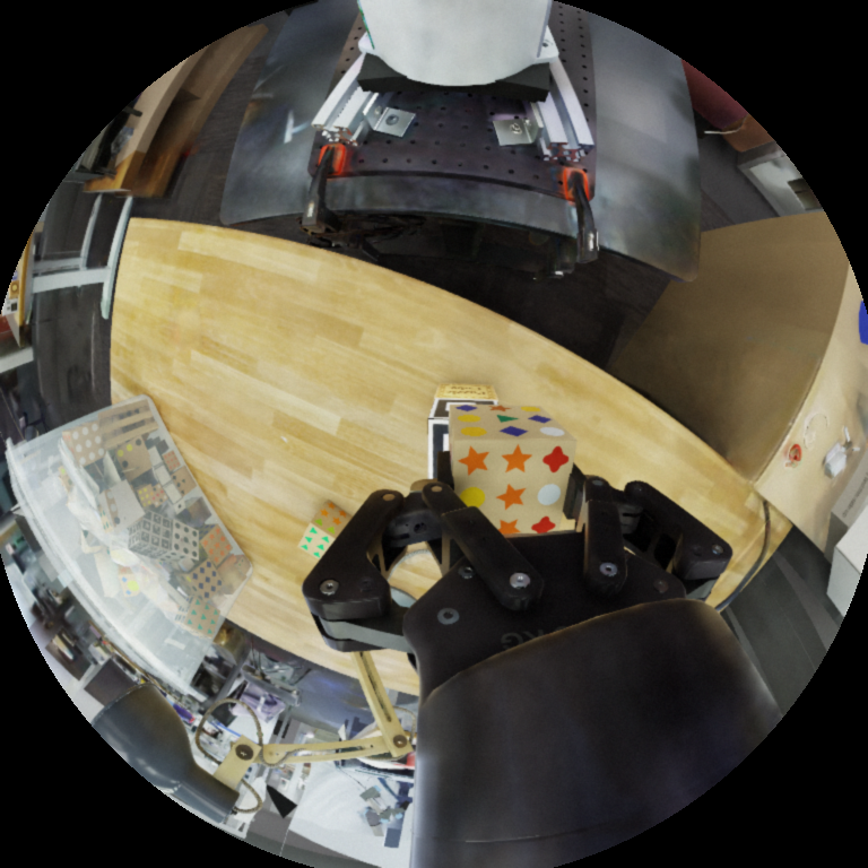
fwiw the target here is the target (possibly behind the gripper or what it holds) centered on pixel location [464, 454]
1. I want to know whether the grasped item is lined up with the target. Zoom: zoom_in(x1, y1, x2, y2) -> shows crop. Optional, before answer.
zoom_in(410, 350, 620, 560)
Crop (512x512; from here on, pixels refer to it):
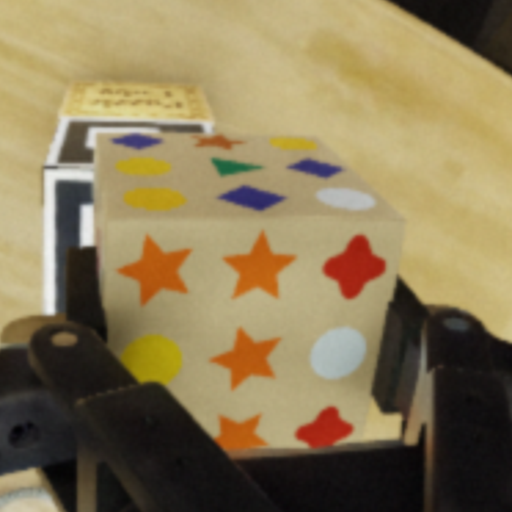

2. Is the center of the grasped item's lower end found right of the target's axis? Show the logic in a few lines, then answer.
Leading end at (203, 240), target at (132, 255)
Gap along the axis ≈ 32.1 mm
Pushed straight on, it lands at (194, 194)
Its miss has a component of 66.3 px right
Scale that way ≈ 3.31 px/mm
Offset = 66.3 / 3.31 = 20.0 mm
Final answer: Yes

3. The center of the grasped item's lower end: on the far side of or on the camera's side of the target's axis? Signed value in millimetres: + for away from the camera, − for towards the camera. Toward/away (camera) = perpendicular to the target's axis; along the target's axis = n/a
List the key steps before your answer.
Leading end at (203, 240), target at (132, 255)
Gap along the axis ≈ 32.1 mm
Pushed straight on, it lands at (194, 194)
Its miss has a component of 55.4 px towards the camera
Scale that way ≈ 3.06 px/mm
Offset = 55.4 / 3.06 = 18.1 mm
Final answer: -18.1

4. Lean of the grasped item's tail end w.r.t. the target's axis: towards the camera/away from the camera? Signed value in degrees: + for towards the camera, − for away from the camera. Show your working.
If it were straight, the grasped item would be seen about 25° from end-on
It's seen about 25° from end-on
Its tail end leans 25 - 25 = 0°
Final answer: 0

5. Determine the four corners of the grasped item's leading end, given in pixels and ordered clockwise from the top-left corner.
(94, 130), (320, 135), (294, 335), (91, 336)

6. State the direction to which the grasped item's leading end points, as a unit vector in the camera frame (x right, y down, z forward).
[0.02, -0.35, 0.94]

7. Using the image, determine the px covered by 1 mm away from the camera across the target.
3.0

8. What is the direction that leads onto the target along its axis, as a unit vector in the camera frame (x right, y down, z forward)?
[0.10, -0.37, 0.92]

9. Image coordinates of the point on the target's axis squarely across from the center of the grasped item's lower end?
(131, 307)

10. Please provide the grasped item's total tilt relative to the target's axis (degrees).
4 degrees
